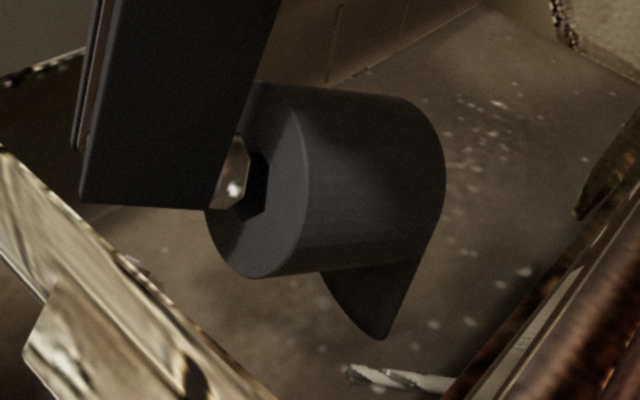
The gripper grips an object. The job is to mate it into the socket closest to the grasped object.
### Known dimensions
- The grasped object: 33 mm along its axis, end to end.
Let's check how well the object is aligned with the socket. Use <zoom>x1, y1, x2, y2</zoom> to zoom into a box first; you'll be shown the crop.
<zoom>150, 80, 340, 270</zoom>
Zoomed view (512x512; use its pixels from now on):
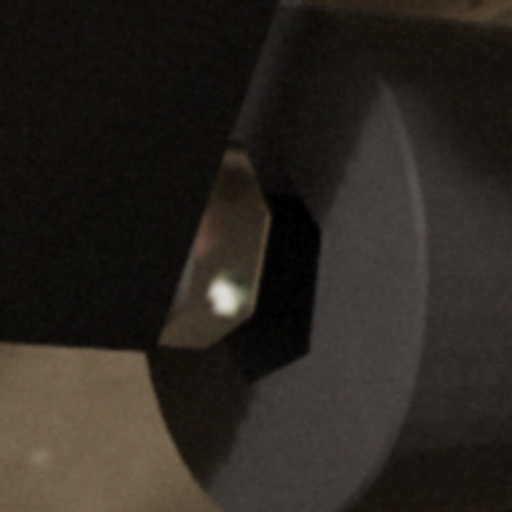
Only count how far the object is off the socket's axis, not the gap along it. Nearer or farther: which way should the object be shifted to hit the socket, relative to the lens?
Nearer
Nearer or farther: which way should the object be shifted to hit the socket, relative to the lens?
Nearer
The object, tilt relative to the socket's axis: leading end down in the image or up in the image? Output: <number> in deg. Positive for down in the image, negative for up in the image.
6
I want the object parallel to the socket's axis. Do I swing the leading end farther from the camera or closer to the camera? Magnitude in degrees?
Farther, 7°
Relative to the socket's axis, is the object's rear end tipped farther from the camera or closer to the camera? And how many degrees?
Farther, 7°
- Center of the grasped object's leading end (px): [230, 247]
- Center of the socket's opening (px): [259, 270]
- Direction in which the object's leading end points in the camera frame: [0.85, 0.09, 0.52]
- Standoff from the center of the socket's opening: 1.3 mm
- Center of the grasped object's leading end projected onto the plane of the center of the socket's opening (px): [244, 247]
